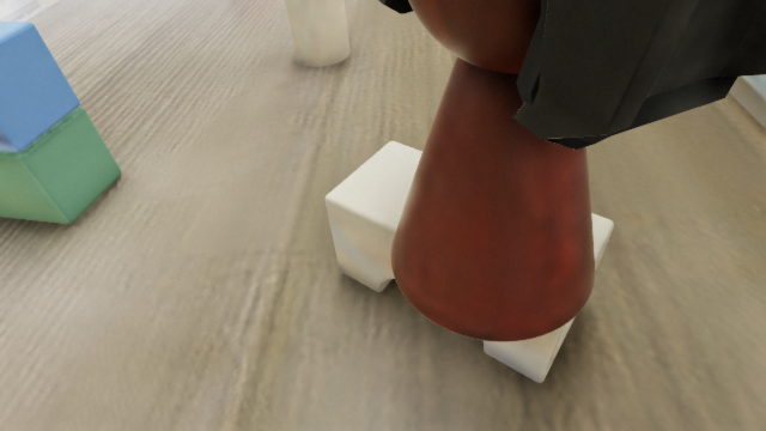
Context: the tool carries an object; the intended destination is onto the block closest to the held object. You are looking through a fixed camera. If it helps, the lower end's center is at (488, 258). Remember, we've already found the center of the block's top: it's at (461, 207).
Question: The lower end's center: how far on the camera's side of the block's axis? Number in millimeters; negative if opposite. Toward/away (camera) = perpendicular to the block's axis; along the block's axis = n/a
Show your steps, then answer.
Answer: Lower end at (488, 258), block at (461, 207)
Gap along the axis ≈ 3.2 mm
Pushed straight on, it lands at (486, 268)
Its miss has a component of 57.6 px toward the camera
Scale that way ≈ 3.28 px/mm
Offset = 57.6 / 3.28 = 17.6 mm
Answer: 17.6
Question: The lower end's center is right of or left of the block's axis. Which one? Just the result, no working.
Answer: right
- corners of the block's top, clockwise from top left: (322, 196), (390, 138), (617, 219), (570, 313)
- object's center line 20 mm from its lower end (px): (498, 180)
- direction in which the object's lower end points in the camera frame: [0.07, 0.72, 0.69]
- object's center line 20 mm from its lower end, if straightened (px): (499, 181)
